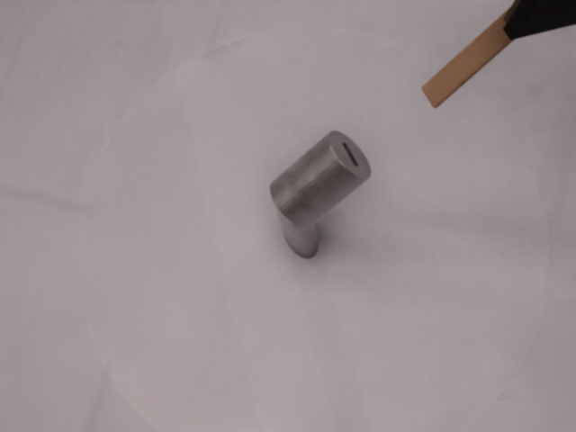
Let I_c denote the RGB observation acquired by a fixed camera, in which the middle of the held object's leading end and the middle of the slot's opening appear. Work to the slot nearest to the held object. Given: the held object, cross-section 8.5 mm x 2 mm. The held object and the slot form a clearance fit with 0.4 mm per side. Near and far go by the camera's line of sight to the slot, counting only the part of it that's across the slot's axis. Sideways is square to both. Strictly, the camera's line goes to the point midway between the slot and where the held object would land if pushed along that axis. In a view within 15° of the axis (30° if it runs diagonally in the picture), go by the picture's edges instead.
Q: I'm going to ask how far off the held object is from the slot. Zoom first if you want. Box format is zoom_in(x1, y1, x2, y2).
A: zoom_in(330, 0, 530, 200)
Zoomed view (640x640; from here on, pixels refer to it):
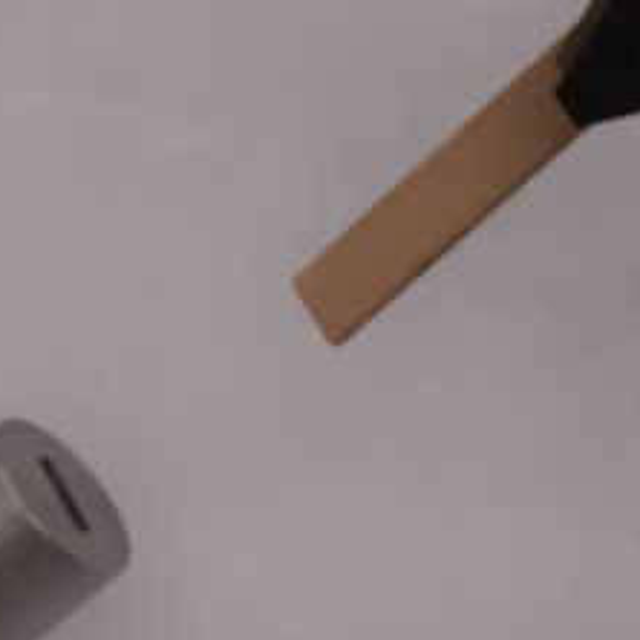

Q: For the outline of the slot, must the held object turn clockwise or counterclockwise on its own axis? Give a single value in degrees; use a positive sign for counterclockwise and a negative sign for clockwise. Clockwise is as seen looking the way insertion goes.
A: -2

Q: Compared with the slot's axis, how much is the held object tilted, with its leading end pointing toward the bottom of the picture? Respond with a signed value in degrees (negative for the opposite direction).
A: 2

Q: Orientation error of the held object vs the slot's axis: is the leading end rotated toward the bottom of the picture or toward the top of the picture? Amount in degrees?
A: down, 2 degrees

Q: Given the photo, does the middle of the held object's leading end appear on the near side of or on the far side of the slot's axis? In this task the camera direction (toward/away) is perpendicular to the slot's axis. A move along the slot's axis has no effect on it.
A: far side

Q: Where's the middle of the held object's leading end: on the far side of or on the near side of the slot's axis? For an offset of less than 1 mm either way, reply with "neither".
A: far side

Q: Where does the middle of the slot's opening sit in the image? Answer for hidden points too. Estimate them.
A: [64, 494]

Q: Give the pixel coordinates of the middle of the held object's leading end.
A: [312, 316]

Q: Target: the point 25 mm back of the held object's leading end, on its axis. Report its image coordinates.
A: [504, 145]

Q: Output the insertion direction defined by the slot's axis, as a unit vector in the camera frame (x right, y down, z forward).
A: [-0.69, 0.58, 0.44]

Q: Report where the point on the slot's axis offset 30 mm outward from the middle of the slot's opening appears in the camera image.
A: [290, 304]

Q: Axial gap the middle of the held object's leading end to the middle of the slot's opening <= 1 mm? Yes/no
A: no

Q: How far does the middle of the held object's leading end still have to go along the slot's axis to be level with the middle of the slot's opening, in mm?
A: 30 mm

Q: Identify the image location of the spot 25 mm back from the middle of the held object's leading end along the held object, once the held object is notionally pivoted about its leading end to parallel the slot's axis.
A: [512, 148]

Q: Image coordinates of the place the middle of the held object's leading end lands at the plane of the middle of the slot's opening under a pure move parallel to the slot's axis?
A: [91, 501]
